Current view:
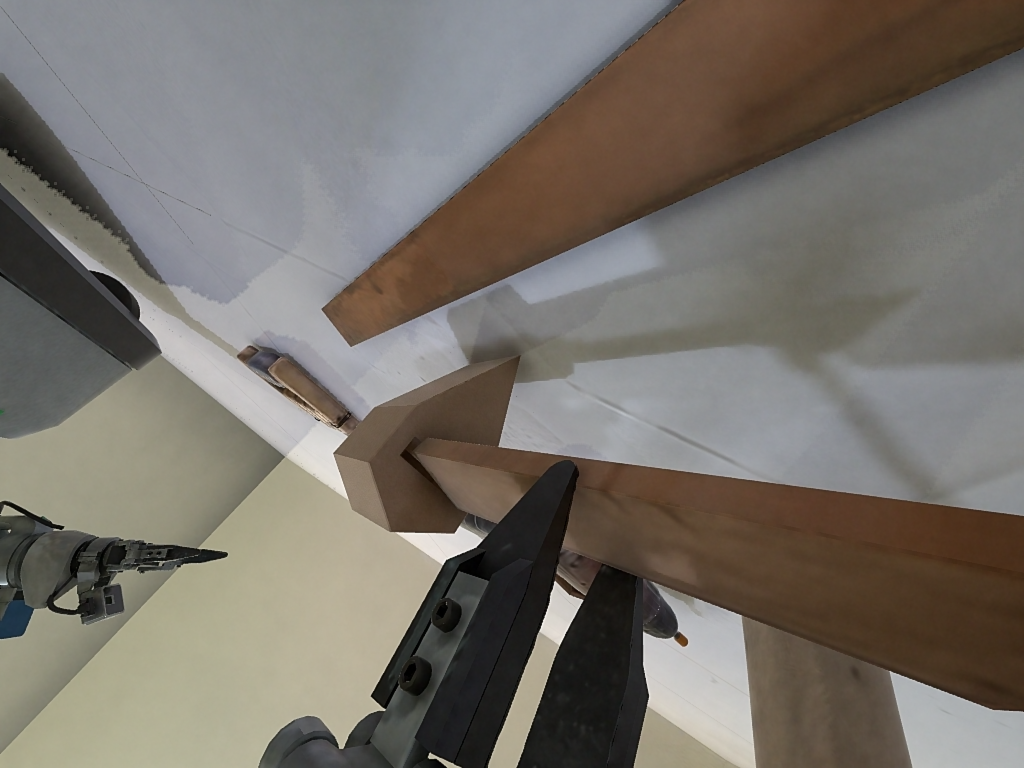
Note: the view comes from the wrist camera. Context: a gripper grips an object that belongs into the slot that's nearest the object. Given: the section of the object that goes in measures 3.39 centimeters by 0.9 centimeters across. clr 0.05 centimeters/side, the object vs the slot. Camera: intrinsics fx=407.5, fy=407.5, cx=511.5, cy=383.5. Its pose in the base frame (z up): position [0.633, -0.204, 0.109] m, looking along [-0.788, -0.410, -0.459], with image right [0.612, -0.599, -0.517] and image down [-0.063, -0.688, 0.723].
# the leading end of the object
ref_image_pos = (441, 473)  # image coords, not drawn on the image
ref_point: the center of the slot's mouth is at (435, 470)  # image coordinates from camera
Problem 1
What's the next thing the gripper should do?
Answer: Turn the object 9 degrees counterclockwise, as seen from its tail end. Shift the object 2 mm to the near side. Then guide it straight in.
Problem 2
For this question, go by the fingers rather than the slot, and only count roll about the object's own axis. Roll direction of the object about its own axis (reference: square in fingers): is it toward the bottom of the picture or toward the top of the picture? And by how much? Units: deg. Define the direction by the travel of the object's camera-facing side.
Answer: up, 9 degrees
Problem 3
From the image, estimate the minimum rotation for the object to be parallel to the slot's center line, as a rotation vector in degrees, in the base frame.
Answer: [0, 0, 1]
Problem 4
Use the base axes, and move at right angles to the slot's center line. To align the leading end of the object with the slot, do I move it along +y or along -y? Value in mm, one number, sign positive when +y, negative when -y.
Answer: 2
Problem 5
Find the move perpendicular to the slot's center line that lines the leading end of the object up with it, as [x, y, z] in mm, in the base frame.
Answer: [0.0, 1.6, 0.2]
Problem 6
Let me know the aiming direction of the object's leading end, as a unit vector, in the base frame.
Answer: [-1.00, 0.03, 0.00]
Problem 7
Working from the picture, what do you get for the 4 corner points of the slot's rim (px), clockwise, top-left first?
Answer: (415, 436), (468, 484), (455, 503), (399, 455)
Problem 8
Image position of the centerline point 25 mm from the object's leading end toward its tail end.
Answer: (474, 481)
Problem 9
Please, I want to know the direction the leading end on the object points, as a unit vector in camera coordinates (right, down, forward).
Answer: [-0.63, 0.04, 0.78]
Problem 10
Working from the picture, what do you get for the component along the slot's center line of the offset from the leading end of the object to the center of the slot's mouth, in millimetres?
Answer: 3 mm
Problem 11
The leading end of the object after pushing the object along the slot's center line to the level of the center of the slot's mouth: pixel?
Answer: (438, 472)
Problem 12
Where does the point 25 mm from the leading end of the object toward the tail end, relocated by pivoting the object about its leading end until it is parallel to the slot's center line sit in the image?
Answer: (473, 480)
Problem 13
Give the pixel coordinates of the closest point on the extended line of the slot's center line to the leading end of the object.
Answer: (439, 471)
